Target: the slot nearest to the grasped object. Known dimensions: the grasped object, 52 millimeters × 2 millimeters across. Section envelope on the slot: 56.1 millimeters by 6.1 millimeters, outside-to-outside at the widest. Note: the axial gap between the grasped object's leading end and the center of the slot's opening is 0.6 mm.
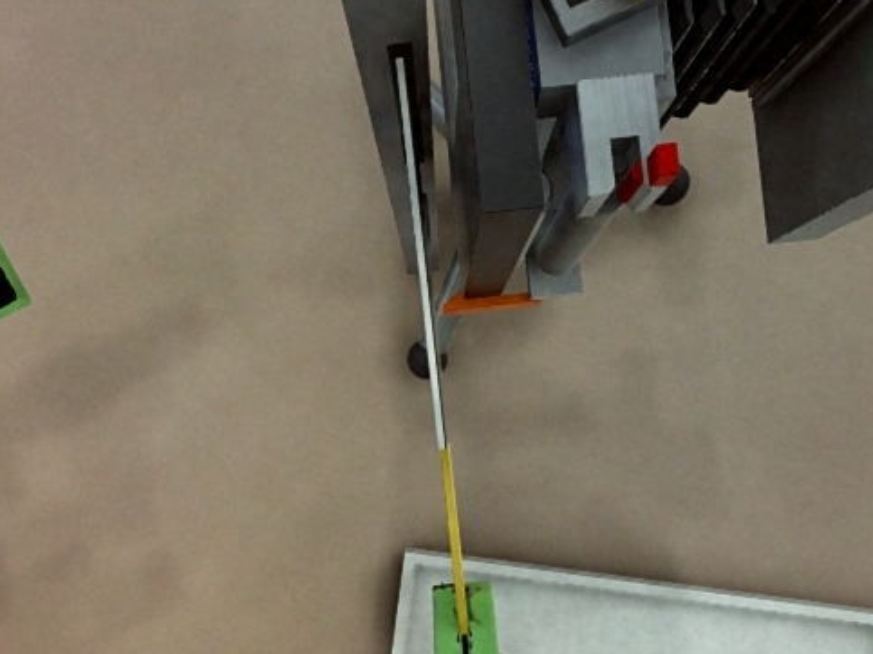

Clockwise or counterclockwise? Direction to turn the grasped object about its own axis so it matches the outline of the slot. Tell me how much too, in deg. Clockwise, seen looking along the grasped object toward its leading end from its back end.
1 degree clockwise

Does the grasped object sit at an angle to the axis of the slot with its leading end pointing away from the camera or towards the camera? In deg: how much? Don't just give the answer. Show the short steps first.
Leading end at (409, 120)
50 mm back along its center line: (429, 305)
If it were straight, that would be at (428, 305)
The difference has a component of 0.1 px towards the camera
At about 0.85 px/mm, that's 0.1 / 0.85 = 0.1 mm
Its back end leans asin(0.1 / 50) = 0° that way
Answer: 0 degrees

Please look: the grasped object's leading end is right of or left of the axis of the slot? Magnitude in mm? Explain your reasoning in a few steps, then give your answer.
Leading end at (409, 120), slot at (409, 114)
Gap along the axis ≈ 0.6 mm
Pushed straight in, it lands at (409, 118)
Its miss has a component of 0.1 px right
Scale that way ≈ 3.76 px/mm
Offset = 0.1 / 3.76 = 0.0 mm
Answer: 0.0 mm

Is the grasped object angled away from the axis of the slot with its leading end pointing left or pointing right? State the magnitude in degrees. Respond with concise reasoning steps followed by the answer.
Leading end at (409, 120)
50 mm back along its center line: (429, 305)
If it were straight, that would be at (428, 305)
The difference has a component of 0.8 px right
At about 3.76 px/mm, that's 0.8 / 3.76 = 0.2 mm
Its back end leans asin(0.2 / 50) = 0° that way
Answer: 0 degrees

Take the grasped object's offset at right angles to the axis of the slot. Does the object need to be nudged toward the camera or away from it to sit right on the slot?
Toward it

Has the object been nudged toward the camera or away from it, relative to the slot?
Away from it
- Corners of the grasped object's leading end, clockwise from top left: (395, 57), (404, 56), (419, 165), (413, 166)
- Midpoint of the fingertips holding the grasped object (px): (463, 619)
